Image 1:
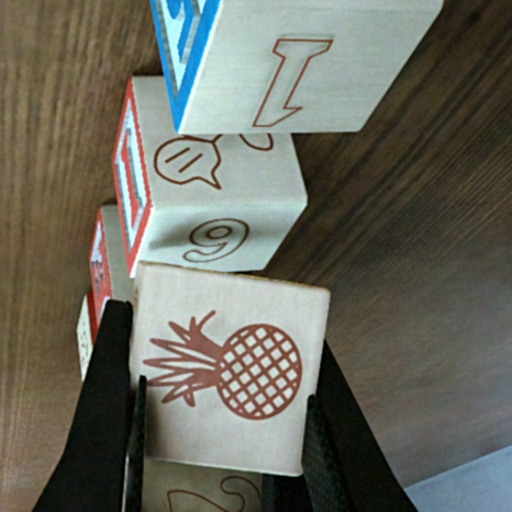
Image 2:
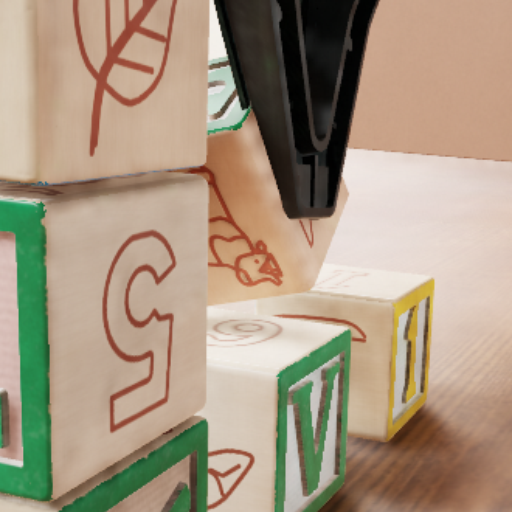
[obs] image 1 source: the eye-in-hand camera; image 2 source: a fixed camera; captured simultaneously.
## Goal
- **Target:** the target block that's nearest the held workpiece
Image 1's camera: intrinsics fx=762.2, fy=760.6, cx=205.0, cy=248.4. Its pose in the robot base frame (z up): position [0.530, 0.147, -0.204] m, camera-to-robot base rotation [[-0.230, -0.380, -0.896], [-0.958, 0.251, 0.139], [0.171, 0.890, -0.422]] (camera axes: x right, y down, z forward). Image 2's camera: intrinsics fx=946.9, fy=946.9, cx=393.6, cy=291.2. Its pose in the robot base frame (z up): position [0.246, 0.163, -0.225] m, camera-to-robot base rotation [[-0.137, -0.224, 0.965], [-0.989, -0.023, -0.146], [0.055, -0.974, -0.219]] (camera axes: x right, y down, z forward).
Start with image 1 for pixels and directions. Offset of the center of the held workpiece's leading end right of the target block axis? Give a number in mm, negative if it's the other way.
+1.2
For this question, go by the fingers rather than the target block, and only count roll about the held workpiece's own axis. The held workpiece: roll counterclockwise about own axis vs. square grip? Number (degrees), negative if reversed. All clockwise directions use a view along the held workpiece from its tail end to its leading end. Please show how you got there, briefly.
Across its leading end, its midline runs from (140, 260) to (309, 285)
Square in the fingers, that would run from (141, 260) to (307, 285)
So it's rolled about 3° counterclockwise
Answer: +3
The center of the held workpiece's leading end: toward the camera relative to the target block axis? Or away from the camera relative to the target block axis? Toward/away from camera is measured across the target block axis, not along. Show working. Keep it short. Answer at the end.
Image 1: leading end at (226, 272), target block at (214, 243)
Image 2: leading end at (255, 251), target block at (236, 334)
Let g be the gap along the axis, d the offset away from image 1's camera, and s the offset to the right in image 1
s ≈ 1.2 mm
In image 1 it looks 5.4 mm out along the axis: 0.9 g + 0.43 d = 5.4
In image 2 it looks 14.3 mm out along the axis: 0.96 g - 0.26 d - 0.04 s = 14.3
Solving: g = 11.7 mm, d = -11.9 mm
Answer: toward
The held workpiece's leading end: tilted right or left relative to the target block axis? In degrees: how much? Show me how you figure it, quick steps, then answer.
Leading end at (226, 272)
20 mm back along its center line: (209, 387)
If it were straight, that would be at (248, 383)
The difference has a component of 40.6 px left
At about 5.96 px/mm, that's 40.6 / 5.96 = 6.8 mm
Its tail end leans asin(6.8 / 20) = 20° that way, so its leading end points right
Answer: right, 20°
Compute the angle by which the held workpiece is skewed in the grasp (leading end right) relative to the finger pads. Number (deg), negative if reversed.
+1
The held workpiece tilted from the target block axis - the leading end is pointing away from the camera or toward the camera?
toward
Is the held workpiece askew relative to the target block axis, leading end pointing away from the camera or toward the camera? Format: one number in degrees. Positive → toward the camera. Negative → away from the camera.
+23
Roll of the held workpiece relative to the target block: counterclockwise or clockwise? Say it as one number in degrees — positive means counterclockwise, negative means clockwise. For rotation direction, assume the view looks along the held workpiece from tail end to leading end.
+6
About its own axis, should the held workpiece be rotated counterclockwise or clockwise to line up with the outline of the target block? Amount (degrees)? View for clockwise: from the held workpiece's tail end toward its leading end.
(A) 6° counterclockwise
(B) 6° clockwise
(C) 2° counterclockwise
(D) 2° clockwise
B
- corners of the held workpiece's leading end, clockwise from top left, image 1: (137, 258), (288, 281), (334, 289), (145, 261)
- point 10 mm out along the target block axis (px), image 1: (223, 290)
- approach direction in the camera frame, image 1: [-0.17, -0.89, 0.42]
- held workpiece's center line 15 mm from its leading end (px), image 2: (221, 178)
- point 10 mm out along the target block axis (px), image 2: (237, 274)
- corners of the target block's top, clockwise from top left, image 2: (103, 343), (201, 304), (354, 325), (280, 371)
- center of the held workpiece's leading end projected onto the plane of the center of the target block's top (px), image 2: (253, 316)
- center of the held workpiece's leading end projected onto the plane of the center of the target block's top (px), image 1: (214, 214)
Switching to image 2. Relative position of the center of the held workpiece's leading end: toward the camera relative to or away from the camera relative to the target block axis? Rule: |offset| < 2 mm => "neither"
away
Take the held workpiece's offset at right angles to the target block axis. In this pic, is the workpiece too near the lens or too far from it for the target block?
Too far
